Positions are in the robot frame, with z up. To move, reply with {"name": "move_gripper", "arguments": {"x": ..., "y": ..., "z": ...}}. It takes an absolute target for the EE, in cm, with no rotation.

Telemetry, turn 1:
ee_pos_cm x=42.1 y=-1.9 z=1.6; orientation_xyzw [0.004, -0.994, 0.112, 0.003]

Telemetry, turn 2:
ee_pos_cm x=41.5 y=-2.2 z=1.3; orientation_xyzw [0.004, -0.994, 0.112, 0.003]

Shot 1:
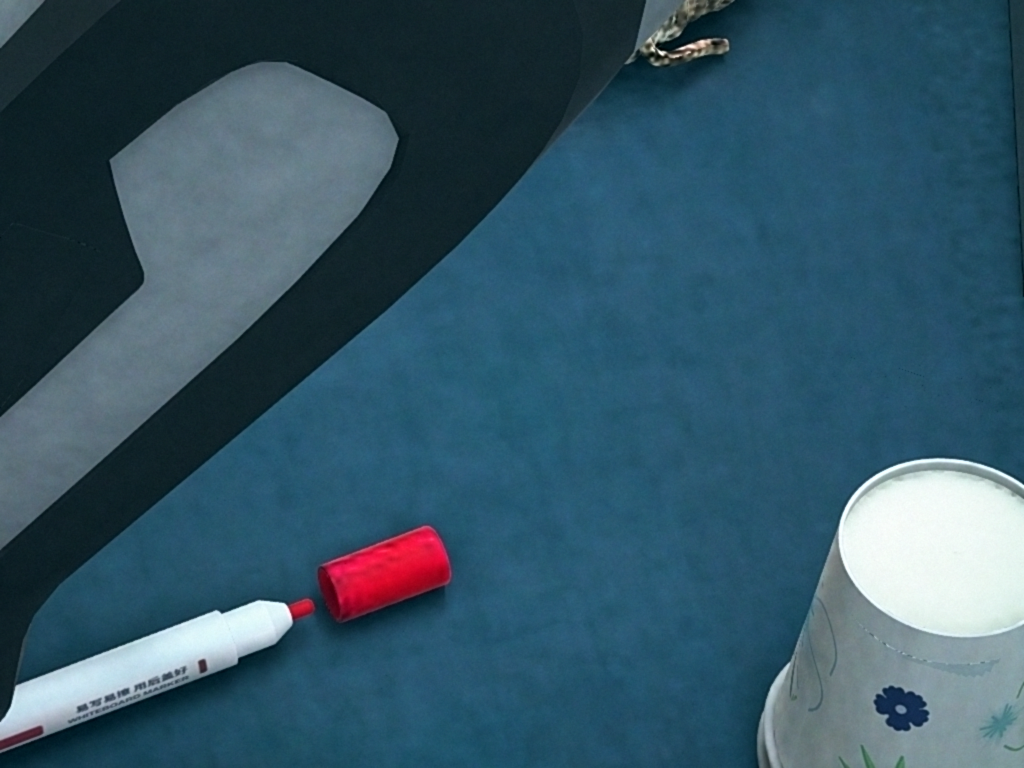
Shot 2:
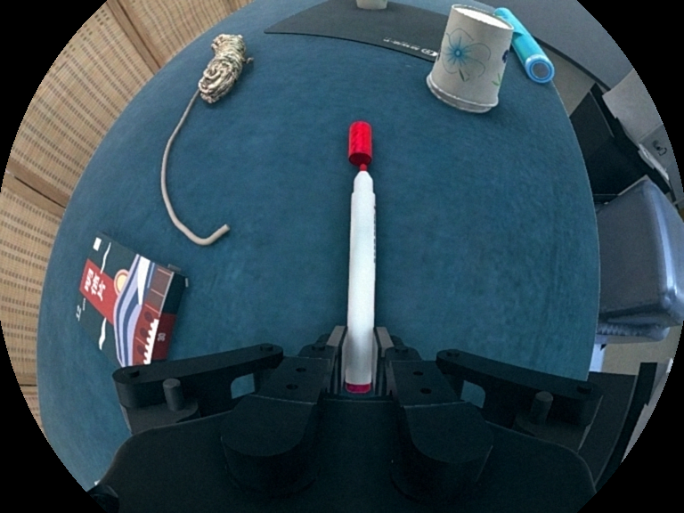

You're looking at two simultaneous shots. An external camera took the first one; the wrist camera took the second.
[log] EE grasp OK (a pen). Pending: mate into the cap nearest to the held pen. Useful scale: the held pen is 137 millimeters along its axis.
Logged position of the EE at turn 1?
x=42.1 y=-1.9 z=1.6

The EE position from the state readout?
x=41.5 y=-2.2 z=1.3

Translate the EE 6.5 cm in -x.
{"name": "move_gripper", "arguments": {"x": 35.0, "y": -2.2, "z": 1.3}}
